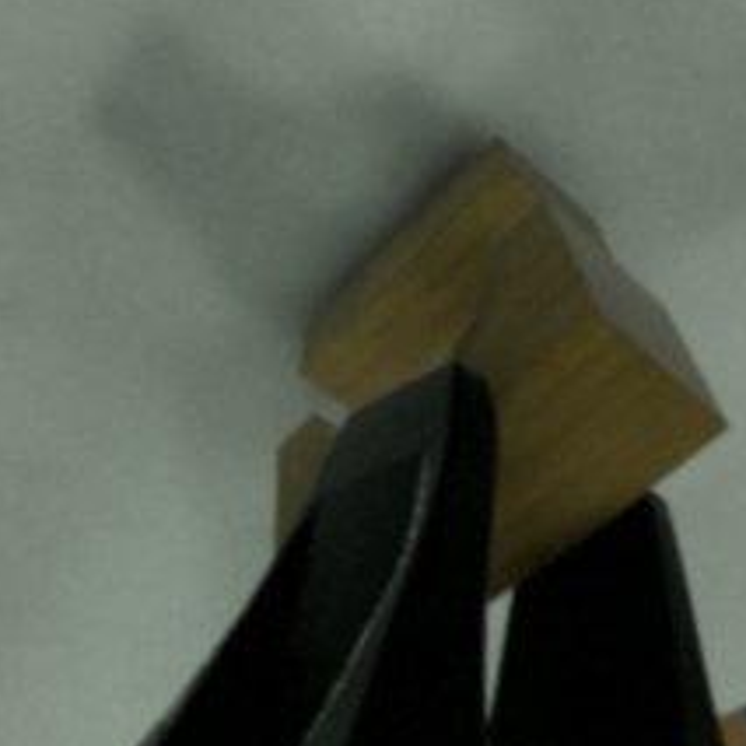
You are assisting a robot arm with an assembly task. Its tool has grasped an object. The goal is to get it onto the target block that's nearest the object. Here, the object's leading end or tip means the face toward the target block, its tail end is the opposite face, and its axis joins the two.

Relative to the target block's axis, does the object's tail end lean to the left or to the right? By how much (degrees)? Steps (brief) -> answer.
Leading end at (467, 380)
20 mm back along its center line: (487, 471)
If it were straight, that would be at (478, 468)
The difference has a component of 9.0 px to the right
At about 7.37 px/mm, that's 9.0 / 7.37 = 1.2 mm
Its tail end leans asin(1.2 / 20) = 3° that way, so its leading end points to the left
=> right, 3 degrees

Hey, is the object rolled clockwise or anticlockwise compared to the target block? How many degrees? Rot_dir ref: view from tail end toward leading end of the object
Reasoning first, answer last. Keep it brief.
Across its leading end, its midline runs from (344, 486) to (609, 254)
Matched to the target block, that would run from (346, 488) to (606, 252)
So it's rolled about 1° clockwise
=> clockwise, 1 degree

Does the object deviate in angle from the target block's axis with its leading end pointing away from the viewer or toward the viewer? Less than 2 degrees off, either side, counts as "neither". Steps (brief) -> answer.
If it were straight, the object would be seen about 37° from end-on
It's seen about 40° from end-on
Its tail end leans 40 - 37 = 3° away from the viewer, so its leading end points toward the viewer
=> toward

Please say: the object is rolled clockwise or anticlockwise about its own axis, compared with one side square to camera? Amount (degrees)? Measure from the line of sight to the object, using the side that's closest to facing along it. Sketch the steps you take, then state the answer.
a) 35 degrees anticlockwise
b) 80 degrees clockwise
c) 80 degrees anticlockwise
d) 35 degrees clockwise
Across its leading end, its midline runs from (344, 486) to (609, 254)
Square to the camera, that would run from (283, 421) to (650, 338)
So it's rolled about 35° anticlockwise
=> a

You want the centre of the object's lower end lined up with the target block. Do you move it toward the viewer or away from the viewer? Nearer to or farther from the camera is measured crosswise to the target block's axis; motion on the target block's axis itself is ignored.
away

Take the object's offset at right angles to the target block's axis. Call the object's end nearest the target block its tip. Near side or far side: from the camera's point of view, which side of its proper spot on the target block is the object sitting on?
Near side
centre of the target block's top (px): (451, 319)
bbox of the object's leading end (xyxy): [274, 194, 667, 522]
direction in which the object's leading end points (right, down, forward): [-0.08, -0.61, 0.79]
